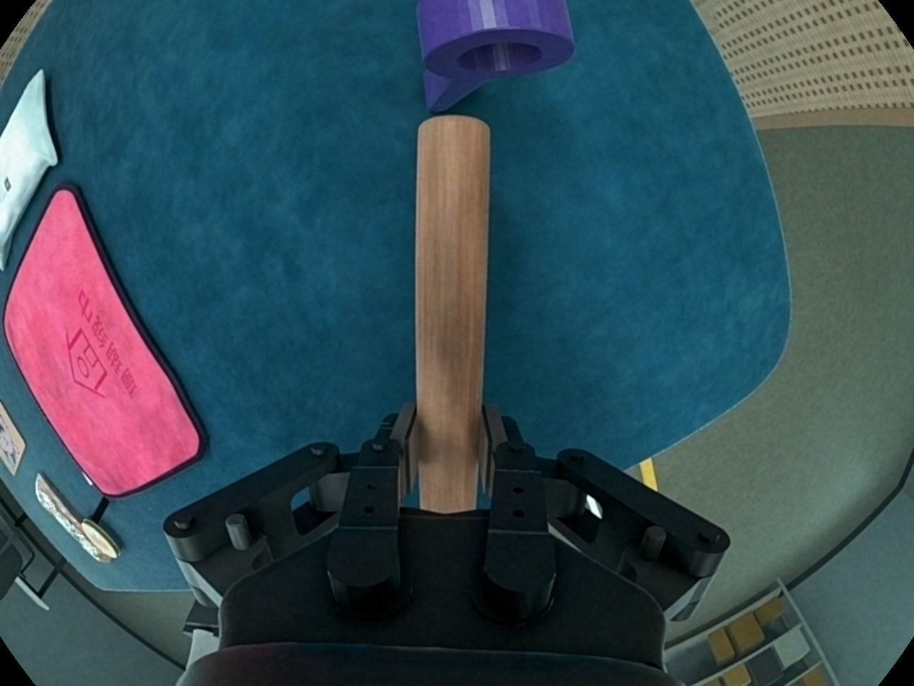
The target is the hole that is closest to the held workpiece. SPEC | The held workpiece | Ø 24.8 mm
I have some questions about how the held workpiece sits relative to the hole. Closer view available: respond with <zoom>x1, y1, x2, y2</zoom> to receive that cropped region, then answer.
<zoom>250, 0, 710, 460</zoom>
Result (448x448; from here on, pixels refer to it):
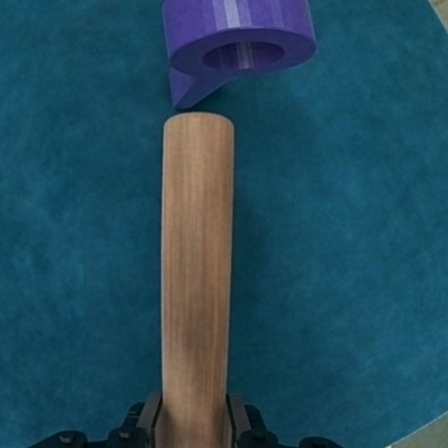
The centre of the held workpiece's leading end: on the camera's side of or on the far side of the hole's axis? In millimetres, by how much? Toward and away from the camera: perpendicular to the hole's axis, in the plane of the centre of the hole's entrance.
0.2 mm to the far side
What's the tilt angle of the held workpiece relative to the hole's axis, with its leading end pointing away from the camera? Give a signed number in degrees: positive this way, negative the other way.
7
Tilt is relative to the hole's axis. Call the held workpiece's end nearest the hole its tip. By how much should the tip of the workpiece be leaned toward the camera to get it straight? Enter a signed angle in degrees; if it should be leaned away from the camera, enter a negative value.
7°
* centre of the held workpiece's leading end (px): (199, 120)
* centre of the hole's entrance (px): (243, 56)
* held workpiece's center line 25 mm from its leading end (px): (197, 186)
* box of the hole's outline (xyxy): [201, 41, 285, 69]
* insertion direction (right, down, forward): [-0.12, -0.92, -0.38]
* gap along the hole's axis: 23.5 mm
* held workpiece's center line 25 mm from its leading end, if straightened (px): (207, 186)
